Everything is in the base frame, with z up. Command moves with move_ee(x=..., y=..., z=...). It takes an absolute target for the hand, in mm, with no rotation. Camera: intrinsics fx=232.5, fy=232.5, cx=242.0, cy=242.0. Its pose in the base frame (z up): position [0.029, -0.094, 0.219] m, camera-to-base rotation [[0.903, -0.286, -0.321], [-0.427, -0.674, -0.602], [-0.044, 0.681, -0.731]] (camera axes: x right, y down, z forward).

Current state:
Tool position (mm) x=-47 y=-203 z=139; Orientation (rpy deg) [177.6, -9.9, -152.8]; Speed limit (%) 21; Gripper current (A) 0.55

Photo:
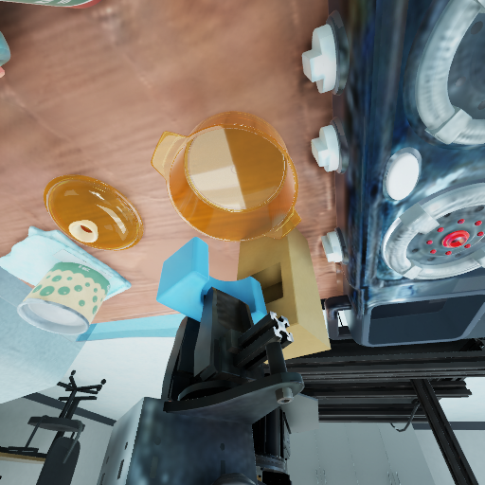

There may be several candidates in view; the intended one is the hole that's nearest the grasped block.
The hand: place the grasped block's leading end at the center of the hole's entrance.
move_ee(x=-35, y=-202, z=122)

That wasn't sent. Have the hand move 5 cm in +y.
move_ee(x=-47, y=-153, z=139)
